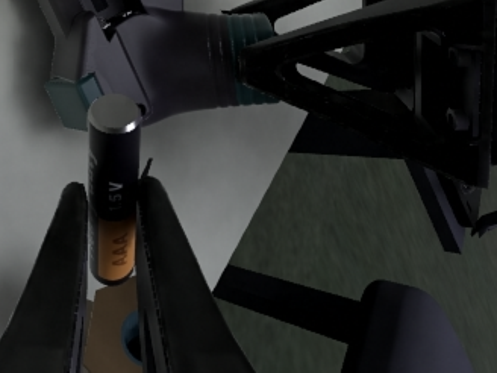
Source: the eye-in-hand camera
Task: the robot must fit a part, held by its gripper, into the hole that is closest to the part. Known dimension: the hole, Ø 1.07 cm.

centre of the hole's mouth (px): (145, 336)
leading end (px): (111, 266)
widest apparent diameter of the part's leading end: 46 px
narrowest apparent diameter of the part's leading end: 44 px
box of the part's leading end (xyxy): [89, 244, 133, 290]
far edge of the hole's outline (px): (145, 312)
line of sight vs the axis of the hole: 25°
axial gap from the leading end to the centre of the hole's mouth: 34.7 mm
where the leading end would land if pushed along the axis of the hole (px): (110, 351)
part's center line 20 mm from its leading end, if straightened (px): (112, 205)

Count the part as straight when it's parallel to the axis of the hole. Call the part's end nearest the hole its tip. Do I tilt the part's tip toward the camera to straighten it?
No.

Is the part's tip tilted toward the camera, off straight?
Yes.

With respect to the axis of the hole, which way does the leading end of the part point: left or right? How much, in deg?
0°

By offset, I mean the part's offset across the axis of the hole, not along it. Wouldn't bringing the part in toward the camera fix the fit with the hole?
No
